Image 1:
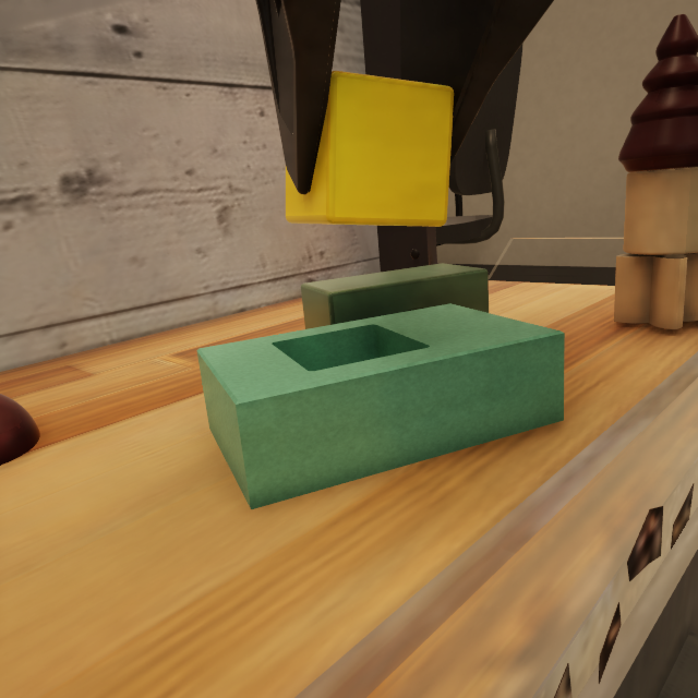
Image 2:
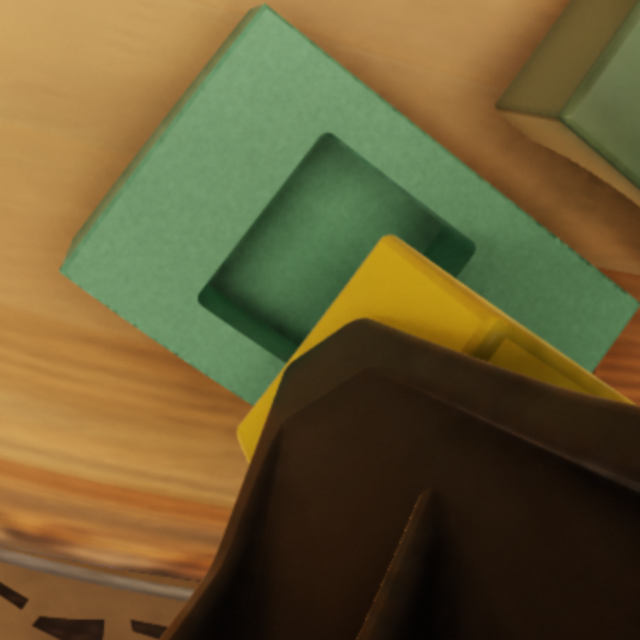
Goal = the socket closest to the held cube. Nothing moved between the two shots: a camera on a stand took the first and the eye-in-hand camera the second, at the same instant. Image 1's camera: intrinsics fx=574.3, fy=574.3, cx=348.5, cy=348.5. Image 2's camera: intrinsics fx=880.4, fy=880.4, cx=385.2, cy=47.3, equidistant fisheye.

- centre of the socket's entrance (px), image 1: (346, 344)
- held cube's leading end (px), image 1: (361, 224)
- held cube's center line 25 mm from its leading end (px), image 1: (364, 111)
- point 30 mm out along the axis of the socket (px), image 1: (335, 223)
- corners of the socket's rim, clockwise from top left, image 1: (270, 342), (374, 323), (432, 346), (309, 372)
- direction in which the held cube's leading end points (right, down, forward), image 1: [-0.02, 0.98, 0.21]
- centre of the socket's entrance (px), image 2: (340, 274)
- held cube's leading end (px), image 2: (396, 387)
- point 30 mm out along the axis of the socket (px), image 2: (392, 337)
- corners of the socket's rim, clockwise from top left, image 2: (325, 128), (479, 246), (355, 408), (193, 300)
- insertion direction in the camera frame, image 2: [-0.25, 0.00, 0.97]
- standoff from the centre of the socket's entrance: 29.3 mm
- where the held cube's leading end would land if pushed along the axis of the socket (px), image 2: (345, 317)
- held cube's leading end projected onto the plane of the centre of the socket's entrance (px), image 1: (371, 345)

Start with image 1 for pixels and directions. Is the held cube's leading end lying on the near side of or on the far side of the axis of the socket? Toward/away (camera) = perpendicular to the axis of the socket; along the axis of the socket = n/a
near side

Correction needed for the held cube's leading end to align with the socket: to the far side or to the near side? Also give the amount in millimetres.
far side, 2.7 mm

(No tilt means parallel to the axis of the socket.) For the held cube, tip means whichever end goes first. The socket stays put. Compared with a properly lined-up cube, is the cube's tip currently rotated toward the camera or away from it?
The tip is rotated 3° toward the camera.

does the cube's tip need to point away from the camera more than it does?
yes

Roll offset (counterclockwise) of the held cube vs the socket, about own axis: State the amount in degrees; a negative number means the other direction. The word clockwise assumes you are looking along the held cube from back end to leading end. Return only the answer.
1
